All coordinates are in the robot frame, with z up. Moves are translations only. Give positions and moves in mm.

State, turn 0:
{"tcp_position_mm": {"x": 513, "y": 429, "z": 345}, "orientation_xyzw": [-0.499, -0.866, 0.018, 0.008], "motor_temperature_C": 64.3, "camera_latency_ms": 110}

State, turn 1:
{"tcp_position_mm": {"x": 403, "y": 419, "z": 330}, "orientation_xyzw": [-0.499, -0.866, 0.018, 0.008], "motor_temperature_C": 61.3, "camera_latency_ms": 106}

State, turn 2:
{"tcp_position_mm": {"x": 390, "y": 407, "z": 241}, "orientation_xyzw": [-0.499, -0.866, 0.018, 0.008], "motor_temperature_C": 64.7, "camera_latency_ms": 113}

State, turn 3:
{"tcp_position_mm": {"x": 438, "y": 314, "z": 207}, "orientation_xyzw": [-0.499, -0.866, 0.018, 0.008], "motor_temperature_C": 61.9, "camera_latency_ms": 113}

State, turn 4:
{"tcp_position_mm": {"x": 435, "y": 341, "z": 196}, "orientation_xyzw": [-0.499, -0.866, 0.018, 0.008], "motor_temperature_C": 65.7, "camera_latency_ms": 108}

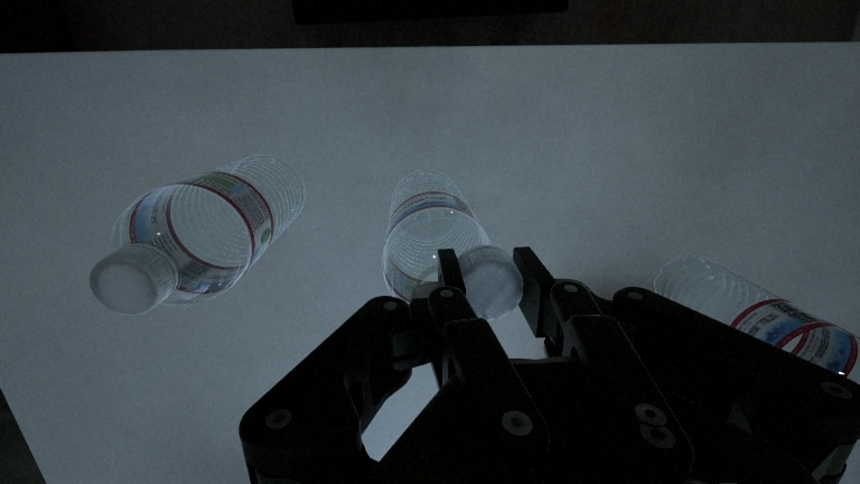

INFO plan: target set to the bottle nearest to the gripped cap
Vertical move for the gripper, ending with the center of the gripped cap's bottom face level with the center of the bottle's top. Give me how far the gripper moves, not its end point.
{"x": 0, "y": 0, "z": -18}
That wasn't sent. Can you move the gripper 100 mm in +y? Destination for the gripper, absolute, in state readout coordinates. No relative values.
{"x": 435, "y": 441, "z": 196}
